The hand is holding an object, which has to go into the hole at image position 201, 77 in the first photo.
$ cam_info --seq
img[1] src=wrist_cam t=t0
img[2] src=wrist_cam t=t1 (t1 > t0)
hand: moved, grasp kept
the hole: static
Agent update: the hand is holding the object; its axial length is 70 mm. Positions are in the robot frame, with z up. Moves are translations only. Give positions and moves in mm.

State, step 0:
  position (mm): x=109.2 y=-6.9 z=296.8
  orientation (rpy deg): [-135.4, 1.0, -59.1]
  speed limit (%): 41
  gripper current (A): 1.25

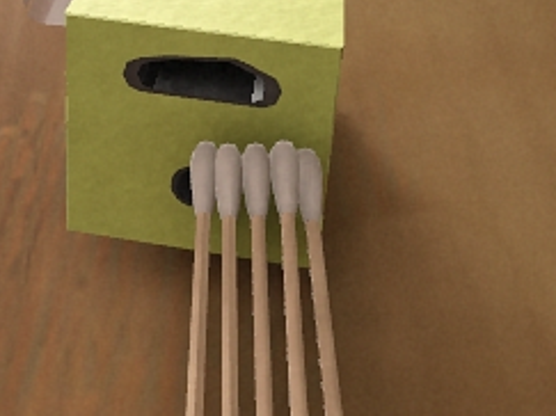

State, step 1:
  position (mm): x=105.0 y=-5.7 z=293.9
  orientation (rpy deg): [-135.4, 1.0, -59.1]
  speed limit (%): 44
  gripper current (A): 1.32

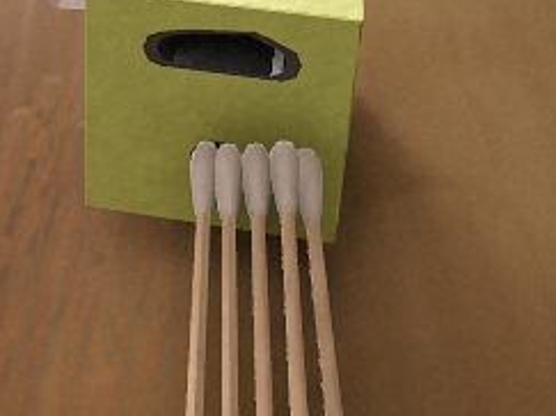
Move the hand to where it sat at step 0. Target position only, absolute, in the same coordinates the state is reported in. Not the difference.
x=109.2 y=-6.9 z=296.8
